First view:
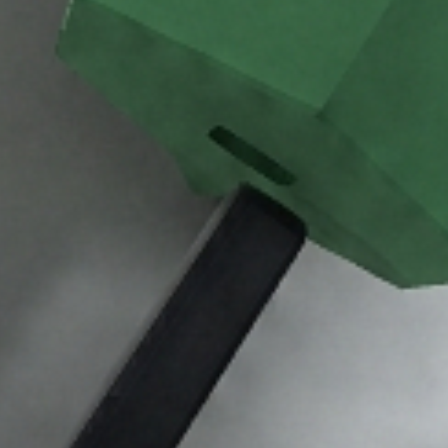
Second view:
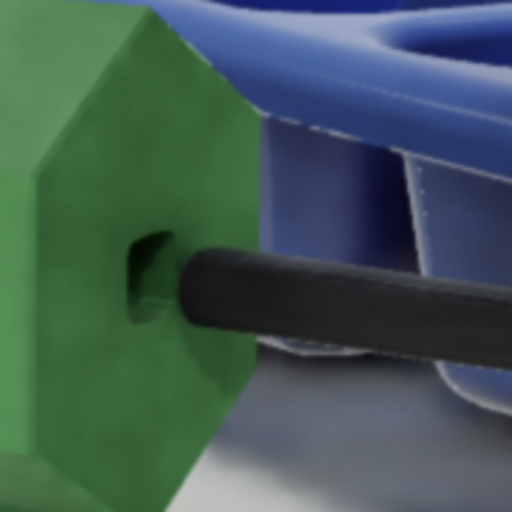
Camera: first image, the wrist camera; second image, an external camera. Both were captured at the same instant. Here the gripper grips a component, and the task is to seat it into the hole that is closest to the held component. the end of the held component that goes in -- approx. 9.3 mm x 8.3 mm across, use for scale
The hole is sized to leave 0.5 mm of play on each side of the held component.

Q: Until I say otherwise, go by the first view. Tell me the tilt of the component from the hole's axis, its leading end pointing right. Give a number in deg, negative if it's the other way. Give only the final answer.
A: 0.0
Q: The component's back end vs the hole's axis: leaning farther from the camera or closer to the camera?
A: Farther
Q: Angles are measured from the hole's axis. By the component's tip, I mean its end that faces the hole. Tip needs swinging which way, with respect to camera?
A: Away from the camera.
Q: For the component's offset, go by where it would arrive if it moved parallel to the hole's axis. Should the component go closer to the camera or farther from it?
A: Closer
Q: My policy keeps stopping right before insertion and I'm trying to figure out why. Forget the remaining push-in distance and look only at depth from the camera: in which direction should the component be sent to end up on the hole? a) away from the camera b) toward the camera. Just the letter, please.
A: b
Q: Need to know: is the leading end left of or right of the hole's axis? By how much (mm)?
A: 4.6 mm right
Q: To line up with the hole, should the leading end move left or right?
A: Left
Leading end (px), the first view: (276, 201)
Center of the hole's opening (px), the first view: (251, 157)
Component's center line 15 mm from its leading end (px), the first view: (198, 320)
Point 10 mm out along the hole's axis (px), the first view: (199, 236)
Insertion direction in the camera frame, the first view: [0.56, -0.82, 0.10]
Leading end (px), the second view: (192, 283)
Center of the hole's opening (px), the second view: (151, 277)
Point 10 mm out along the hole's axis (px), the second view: (237, 287)
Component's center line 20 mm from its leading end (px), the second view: (366, 310)
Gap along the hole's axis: 2.2 mm
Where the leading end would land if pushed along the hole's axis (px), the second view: (173, 281)
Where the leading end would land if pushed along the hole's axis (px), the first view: (287, 184)
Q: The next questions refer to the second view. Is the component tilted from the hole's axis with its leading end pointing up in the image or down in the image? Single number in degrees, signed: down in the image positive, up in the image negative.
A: -2.1
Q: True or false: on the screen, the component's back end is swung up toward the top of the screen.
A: False
